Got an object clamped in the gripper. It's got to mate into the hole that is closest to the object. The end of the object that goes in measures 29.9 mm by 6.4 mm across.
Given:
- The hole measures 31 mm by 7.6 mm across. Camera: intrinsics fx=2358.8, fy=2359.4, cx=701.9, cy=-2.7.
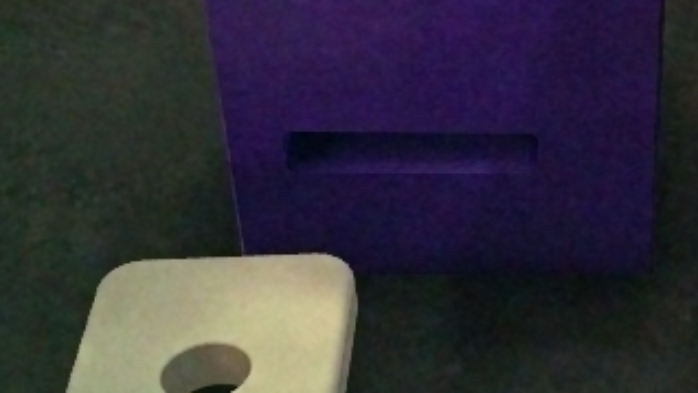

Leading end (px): [231, 273]
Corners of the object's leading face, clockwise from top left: [114, 257], [340, 245], [347, 288], [123, 300]
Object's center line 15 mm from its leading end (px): [213, 355]
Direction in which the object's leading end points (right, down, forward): [-0.03, -0.52, 0.85]
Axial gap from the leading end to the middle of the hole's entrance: 16.7 mm
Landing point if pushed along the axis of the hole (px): [247, 166]
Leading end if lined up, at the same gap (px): [402, 259]
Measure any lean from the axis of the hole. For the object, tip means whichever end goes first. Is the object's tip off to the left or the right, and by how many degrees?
The right, 2°
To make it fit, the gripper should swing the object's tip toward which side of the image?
Left
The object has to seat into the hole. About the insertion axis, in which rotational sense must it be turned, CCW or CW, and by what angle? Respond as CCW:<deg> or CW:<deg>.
CW:4
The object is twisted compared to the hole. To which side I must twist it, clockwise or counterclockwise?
Clockwise
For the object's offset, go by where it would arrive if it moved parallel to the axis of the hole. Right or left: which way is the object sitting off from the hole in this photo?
left
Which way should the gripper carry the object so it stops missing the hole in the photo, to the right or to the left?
It should carry it to the right.
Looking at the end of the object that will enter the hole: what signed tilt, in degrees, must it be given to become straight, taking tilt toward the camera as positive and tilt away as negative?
14°
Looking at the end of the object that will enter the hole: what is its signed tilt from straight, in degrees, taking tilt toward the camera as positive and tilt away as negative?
-14°
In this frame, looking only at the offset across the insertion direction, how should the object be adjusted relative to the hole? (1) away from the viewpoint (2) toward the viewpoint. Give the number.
2
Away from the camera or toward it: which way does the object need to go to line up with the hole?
toward
